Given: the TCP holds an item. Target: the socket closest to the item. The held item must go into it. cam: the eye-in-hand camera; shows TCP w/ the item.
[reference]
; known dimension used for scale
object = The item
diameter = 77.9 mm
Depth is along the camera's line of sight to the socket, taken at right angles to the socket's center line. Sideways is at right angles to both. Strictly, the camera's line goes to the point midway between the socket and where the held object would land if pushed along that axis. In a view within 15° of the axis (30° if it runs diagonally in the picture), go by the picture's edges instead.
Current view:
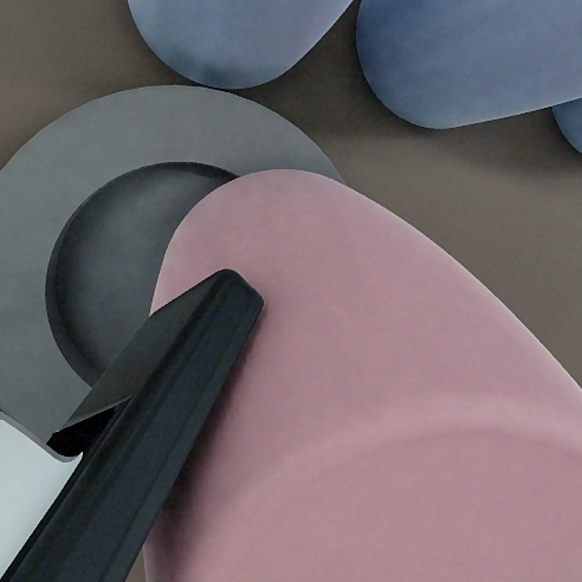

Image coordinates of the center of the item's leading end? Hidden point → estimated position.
(281, 289)

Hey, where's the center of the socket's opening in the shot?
(182, 290)

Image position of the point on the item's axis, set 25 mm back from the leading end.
(294, 320)

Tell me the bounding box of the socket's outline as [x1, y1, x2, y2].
[45, 161, 304, 414]

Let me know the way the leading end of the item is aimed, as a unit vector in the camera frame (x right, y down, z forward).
[-0.07, -0.15, 0.99]

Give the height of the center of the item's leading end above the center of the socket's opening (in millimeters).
6.6 mm

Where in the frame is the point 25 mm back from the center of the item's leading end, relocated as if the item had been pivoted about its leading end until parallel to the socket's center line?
(304, 314)

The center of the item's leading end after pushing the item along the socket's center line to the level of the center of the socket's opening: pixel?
(276, 283)

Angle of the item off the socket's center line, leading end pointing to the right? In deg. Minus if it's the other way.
7

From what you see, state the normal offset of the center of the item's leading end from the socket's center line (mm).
31.7 mm
